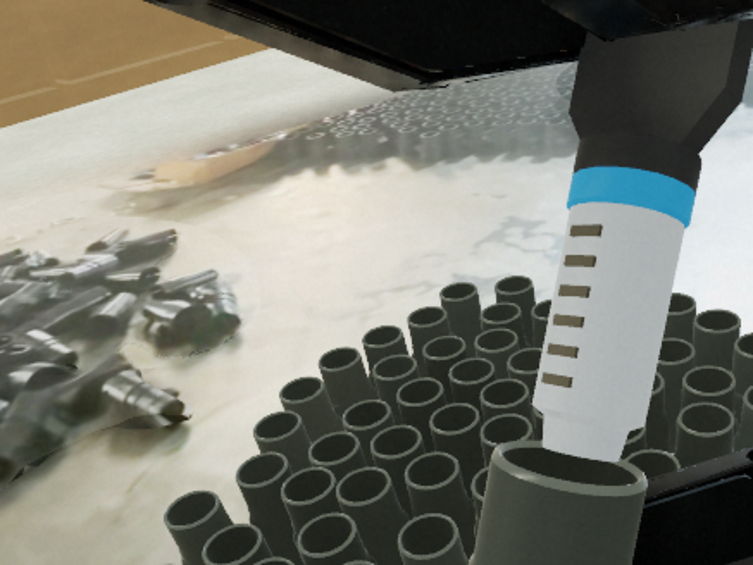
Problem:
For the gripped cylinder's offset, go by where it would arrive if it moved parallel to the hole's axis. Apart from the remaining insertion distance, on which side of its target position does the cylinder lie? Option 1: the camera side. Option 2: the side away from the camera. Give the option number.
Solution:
1
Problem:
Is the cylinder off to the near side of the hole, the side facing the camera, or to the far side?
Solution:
near
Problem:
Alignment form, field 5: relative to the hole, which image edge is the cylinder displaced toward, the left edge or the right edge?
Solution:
Right edge
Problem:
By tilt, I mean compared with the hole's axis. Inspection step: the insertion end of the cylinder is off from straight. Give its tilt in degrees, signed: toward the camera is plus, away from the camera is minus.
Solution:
8.2°
